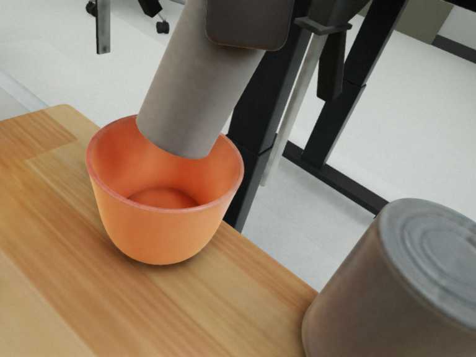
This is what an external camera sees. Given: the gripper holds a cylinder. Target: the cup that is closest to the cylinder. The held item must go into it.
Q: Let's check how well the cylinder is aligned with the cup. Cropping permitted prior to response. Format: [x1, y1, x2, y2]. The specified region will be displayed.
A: [0, 0, 290, 290]
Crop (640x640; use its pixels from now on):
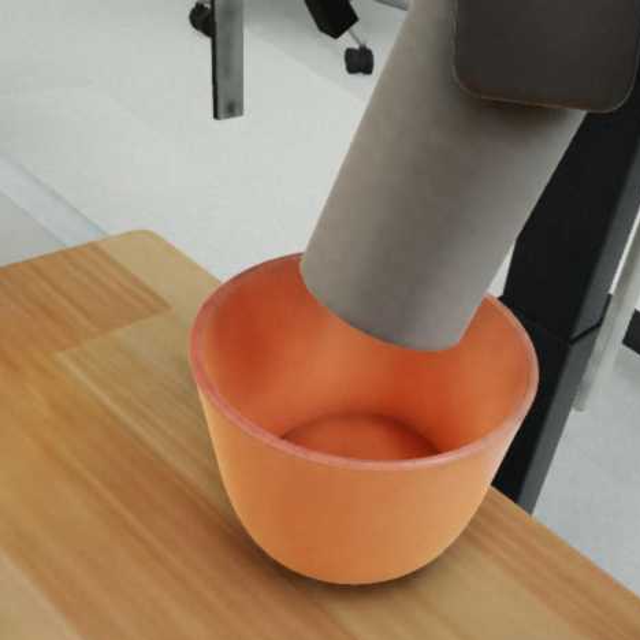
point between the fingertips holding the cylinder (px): (528,80)
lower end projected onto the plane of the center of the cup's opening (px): (377,342)
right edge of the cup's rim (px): (529,360)
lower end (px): (382,300)
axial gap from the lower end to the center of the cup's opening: 8.7 mm
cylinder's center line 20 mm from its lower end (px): (435,193)
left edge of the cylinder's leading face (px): (299,264)
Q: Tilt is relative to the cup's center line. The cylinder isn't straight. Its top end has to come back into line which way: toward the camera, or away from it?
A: toward
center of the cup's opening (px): (374,340)
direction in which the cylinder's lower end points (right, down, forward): [-0.49, 0.76, 0.43]
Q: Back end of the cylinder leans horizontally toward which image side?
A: Right
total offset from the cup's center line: 0.6 mm
